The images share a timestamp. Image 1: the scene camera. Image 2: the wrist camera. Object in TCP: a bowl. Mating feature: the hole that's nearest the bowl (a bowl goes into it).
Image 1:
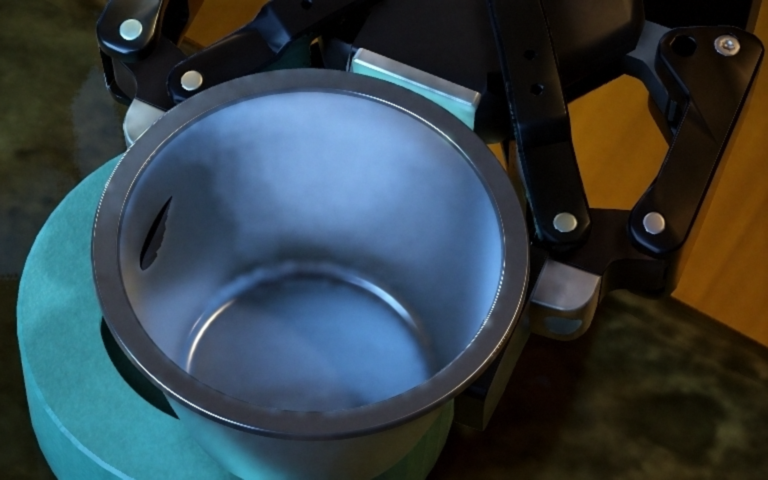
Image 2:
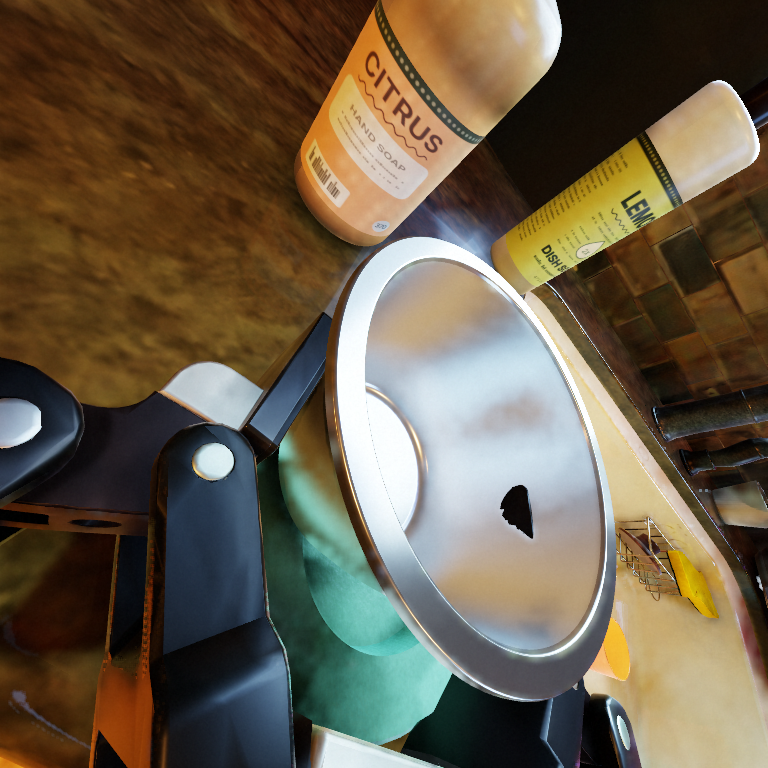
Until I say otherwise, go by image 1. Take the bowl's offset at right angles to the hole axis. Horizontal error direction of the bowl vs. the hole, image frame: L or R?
R
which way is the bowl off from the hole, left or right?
right
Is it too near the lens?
Yes
